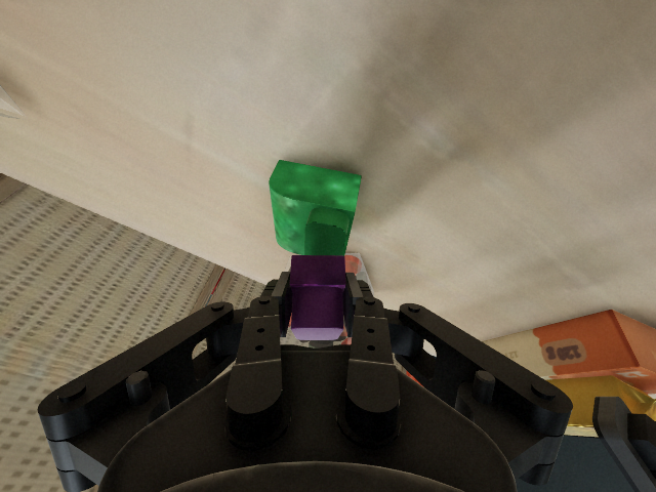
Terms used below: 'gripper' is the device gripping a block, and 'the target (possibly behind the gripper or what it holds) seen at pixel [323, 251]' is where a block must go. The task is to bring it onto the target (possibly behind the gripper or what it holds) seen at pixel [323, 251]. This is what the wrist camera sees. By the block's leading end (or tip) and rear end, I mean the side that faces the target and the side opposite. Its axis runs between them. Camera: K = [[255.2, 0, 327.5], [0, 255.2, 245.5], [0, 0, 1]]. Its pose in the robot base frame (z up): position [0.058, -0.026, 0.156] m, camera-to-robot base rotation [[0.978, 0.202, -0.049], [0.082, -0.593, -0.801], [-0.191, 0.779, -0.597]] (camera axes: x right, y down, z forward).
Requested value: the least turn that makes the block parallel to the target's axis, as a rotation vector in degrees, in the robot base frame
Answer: [-11, -12, 0]
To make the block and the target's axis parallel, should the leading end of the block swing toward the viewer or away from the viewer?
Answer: Away
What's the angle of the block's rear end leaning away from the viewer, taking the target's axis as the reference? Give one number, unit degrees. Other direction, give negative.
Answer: 9.7
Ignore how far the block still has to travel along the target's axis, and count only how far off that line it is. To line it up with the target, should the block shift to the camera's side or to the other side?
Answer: the camera's side
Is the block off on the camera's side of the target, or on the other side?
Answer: the other side
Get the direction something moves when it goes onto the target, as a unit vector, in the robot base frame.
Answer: [0.00, 0.00, -1.00]
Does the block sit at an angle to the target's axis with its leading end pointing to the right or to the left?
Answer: Left
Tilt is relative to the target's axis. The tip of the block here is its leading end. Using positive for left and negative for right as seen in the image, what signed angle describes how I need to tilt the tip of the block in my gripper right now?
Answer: -12.8°
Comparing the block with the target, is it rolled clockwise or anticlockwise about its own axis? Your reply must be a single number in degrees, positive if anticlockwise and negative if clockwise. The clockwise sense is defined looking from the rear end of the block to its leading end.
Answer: 1.4
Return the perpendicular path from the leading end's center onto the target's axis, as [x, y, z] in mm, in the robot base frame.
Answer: [-0.2, 2.6, 0.0]
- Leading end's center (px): (318, 274)
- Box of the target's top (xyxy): [304, 222, 345, 273]
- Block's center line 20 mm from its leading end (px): (317, 303)
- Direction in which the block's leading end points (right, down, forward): [-0.01, -0.90, 0.44]
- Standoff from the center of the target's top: 17.4 mm
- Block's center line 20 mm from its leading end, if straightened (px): (311, 300)
